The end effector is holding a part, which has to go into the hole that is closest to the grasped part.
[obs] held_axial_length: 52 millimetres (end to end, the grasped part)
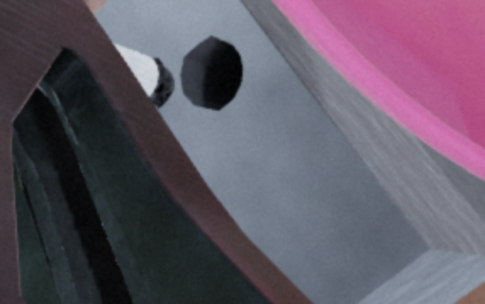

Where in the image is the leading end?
[168, 88]

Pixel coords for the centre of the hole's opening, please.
[212, 73]

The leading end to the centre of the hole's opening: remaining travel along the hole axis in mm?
16 mm

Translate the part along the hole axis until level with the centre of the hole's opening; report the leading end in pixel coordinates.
[221, 105]

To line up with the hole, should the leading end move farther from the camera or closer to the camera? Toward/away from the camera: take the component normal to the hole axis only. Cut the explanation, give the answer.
Farther

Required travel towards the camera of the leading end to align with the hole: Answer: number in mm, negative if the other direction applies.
-3

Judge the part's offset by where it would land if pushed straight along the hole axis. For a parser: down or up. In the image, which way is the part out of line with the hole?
down

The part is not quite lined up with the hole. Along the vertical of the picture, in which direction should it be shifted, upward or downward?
Upward

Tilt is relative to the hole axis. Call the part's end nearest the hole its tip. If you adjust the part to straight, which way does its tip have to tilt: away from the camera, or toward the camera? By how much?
Away from the camera, 14 degrees

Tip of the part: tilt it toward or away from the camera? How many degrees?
Away, 14°
